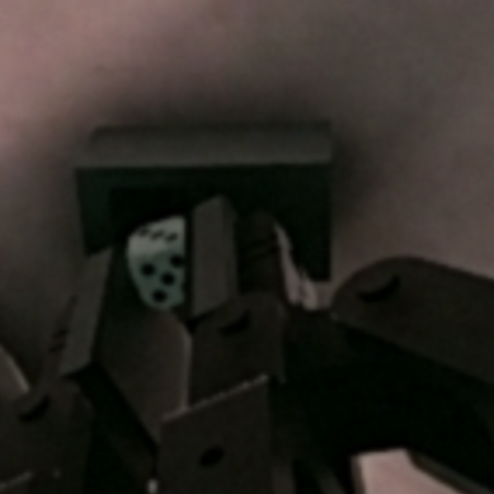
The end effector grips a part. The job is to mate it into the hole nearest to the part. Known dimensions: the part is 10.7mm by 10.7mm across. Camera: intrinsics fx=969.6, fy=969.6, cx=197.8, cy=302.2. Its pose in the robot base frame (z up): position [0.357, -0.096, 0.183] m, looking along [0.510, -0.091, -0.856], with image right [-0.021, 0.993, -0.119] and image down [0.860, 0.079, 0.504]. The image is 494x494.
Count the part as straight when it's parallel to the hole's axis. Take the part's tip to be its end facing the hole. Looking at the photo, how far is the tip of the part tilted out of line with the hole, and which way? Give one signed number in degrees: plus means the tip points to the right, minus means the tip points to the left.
-6.4°

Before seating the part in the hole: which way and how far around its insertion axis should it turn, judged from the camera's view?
clockwise 15.1°

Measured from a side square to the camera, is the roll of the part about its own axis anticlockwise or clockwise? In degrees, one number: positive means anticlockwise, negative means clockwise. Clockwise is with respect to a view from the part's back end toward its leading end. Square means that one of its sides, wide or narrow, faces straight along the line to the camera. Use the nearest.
+23.4

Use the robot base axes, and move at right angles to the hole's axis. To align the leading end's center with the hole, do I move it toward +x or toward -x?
-x

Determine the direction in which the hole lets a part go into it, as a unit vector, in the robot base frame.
[0.00, 0.00, -1.00]

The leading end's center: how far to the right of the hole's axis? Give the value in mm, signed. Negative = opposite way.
+4.3

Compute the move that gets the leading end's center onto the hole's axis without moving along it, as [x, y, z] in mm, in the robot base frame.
[-2.1, -3.8, 0.0]
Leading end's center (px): (170, 247)
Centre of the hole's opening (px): (151, 223)
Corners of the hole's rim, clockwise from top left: (114, 193), (182, 191), (187, 253), (121, 254)
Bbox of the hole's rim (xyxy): [114, 191, 187, 254]
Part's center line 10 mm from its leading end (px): (168, 276)
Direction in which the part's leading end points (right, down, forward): [0.01, -0.52, 0.85]
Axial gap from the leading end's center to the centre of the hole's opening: 3.9 mm
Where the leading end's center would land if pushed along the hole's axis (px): (173, 236)
